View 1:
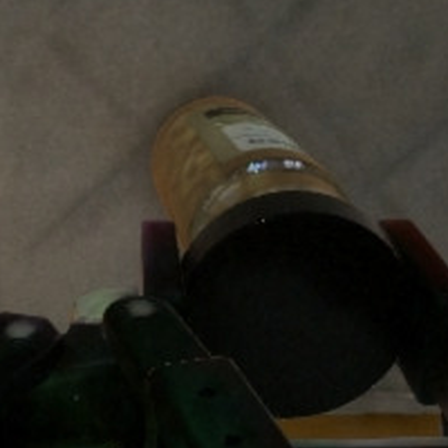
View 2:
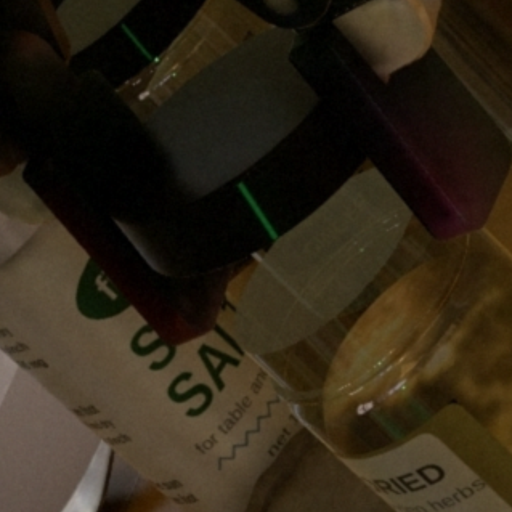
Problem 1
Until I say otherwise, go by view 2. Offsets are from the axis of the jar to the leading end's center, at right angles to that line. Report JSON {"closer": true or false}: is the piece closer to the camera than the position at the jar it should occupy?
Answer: {"closer": true}
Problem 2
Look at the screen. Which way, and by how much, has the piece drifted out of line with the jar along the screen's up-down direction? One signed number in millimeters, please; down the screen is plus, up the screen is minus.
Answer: -3.8 mm
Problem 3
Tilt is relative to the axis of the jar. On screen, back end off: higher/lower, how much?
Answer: Higher, 7°
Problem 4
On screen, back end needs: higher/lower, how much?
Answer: Lower, 7°
